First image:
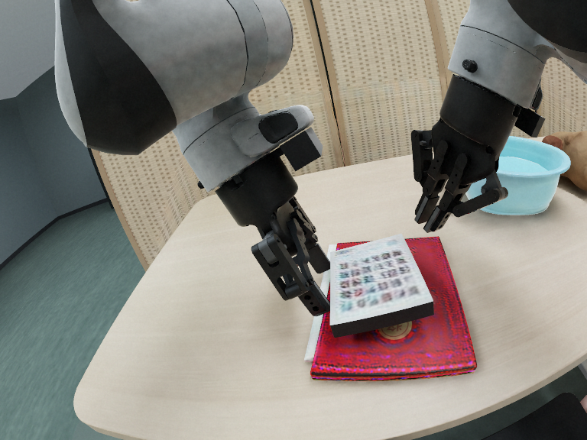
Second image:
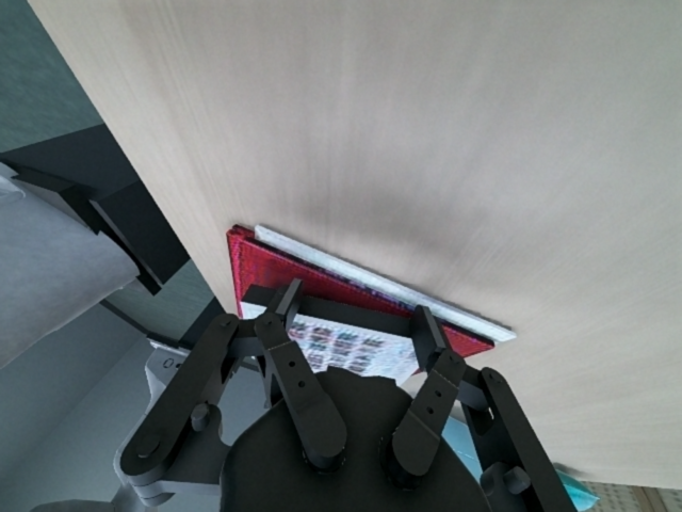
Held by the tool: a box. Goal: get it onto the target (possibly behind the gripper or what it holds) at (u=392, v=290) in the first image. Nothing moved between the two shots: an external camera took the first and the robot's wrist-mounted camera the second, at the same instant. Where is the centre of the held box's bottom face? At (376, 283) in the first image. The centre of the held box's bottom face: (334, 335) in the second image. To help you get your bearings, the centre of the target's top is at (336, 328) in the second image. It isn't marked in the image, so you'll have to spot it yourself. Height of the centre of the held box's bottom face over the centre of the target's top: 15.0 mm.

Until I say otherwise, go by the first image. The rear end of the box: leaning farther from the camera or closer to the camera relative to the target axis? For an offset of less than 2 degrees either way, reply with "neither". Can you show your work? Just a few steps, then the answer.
Leading end at (376, 283)
10 mm back along its center line: (374, 276)
If it were straight, that would be at (375, 277)
The difference has a component of 0.6 px farther from the camera
At about 0.58 px/mm, that's 0.6 / 0.58 = 1.0 mm
Its rear end leans asin(1.0 / 10) = 6° that way, so its leading end points closer to the camera
Final answer: Farther
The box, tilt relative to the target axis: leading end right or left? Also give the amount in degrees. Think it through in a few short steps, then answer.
Leading end at (376, 283)
10 mm back along its center line: (374, 276)
If it were straight, that would be at (375, 277)
The difference has a component of 1.1 px left
At about 0.89 px/mm, that's 1.1 / 0.89 = 1.2 mm
Its rear end leans asin(1.2 / 10) = 7° that way, so its leading end points right
Final answer: Right, 7 degrees
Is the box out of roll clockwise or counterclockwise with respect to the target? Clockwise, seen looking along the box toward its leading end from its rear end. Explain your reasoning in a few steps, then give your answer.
Across its leading end, its midline runs from (334, 293) to (417, 272)
Matched to the target, that would run from (334, 289) to (419, 276)
So it's rolled about 9° counterclockwise
Final answer: Counterclockwise
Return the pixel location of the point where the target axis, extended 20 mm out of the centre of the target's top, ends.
(392, 278)
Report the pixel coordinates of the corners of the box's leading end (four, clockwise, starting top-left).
(333, 262), (403, 244), (437, 313), (334, 338)
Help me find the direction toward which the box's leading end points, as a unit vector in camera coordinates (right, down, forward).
[0.31, 0.90, 0.31]
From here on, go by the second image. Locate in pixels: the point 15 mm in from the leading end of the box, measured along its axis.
(331, 351)
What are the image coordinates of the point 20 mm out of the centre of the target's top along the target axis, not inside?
(330, 347)
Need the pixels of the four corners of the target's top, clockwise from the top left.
(224, 231), (497, 347), (398, 382), (237, 316)
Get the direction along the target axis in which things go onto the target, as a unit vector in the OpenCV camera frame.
[0.27, -0.69, 0.67]
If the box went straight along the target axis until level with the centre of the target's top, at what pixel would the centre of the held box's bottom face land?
(339, 320)
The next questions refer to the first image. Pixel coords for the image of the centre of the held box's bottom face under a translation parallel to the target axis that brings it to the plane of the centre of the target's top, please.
(376, 293)
